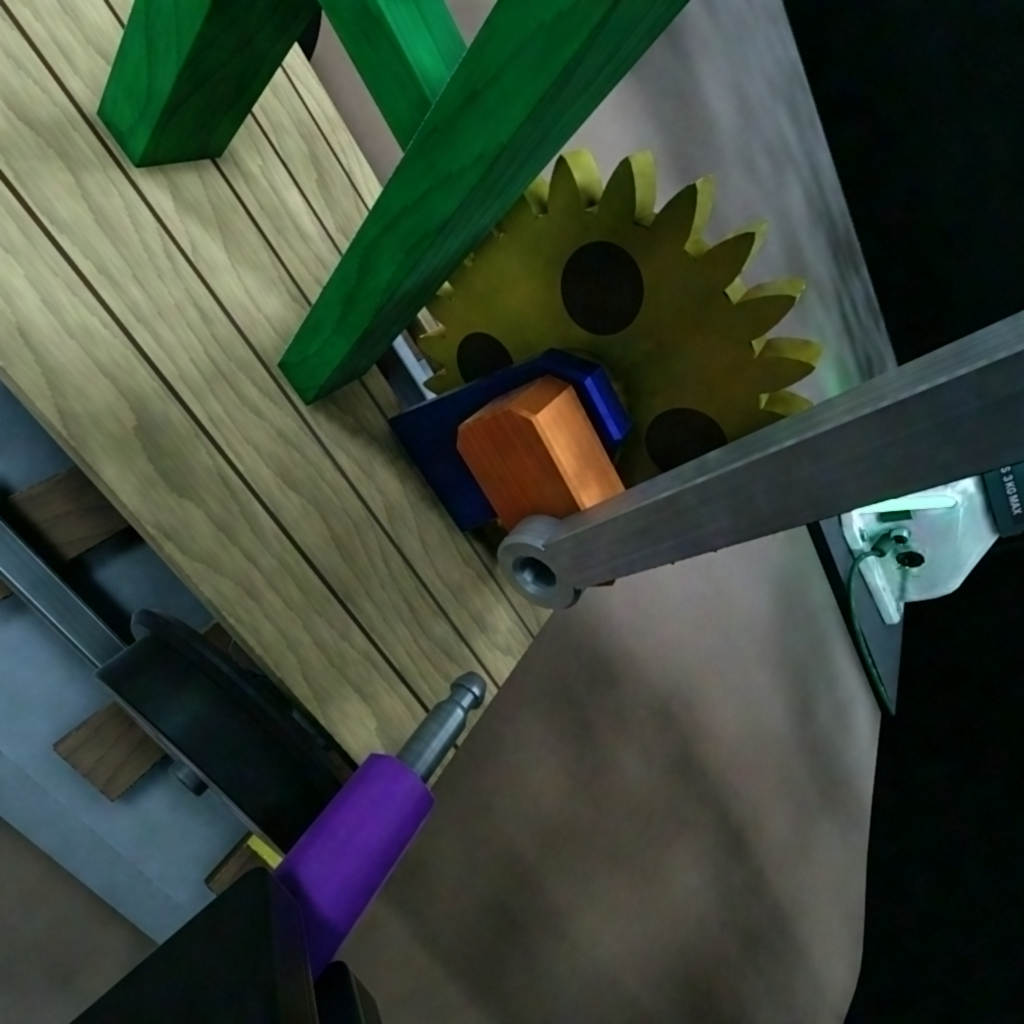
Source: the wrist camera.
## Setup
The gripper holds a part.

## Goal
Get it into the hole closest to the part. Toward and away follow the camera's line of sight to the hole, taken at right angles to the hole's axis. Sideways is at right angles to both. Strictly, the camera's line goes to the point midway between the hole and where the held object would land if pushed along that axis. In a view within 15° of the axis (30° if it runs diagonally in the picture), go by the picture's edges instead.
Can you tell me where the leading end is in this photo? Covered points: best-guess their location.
[476, 680]

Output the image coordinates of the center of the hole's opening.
[535, 576]

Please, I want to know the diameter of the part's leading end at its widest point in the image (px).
31

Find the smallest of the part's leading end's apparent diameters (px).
16

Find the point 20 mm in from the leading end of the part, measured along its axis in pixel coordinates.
[400, 782]

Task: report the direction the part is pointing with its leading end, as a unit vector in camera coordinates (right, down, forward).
[0.49, -0.49, 0.73]

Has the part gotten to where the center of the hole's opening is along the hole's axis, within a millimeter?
no

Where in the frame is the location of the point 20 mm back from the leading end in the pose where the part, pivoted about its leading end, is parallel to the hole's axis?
[397, 786]

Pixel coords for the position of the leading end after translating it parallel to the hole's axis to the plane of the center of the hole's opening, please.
[511, 633]

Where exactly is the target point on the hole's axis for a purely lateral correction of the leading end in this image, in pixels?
[496, 626]

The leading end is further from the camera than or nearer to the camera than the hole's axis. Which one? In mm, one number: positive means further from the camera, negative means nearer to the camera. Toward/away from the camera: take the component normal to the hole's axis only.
18.7

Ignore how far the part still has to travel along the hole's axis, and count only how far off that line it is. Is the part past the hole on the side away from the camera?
Yes

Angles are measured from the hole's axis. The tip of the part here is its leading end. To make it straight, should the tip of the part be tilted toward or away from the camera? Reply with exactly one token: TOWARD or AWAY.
TOWARD

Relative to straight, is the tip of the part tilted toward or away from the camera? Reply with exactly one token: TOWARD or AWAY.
AWAY
